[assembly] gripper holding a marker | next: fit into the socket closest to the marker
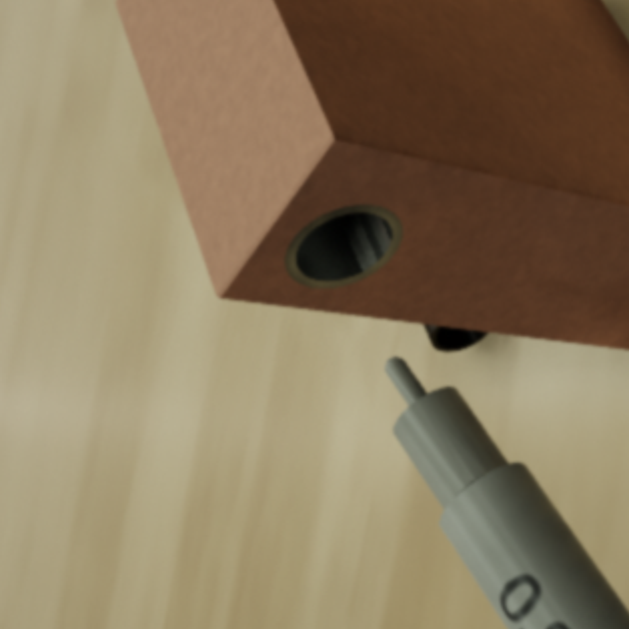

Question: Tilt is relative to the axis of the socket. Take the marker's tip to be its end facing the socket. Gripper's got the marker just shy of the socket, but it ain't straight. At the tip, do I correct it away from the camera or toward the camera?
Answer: Away
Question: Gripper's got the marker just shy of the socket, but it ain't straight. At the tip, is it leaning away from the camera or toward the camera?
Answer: Toward
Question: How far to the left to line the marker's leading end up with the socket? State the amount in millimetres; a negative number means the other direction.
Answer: -0.2
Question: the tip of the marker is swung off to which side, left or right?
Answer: left
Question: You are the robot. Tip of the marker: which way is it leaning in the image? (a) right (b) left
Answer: b
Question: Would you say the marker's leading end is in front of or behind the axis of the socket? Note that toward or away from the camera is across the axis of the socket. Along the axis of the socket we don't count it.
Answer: in front
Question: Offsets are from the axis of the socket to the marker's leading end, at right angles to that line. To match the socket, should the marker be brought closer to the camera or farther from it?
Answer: Farther
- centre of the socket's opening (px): (344, 247)
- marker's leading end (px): (390, 359)
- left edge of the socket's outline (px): (297, 267)
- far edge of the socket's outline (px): (356, 275)
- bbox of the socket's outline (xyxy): [295, 212, 392, 281]
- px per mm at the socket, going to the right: 8.0
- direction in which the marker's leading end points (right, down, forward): [-0.58, -0.69, 0.44]
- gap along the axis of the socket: 20.0 mm
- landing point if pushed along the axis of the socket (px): (338, 237)
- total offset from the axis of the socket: 2.4 mm
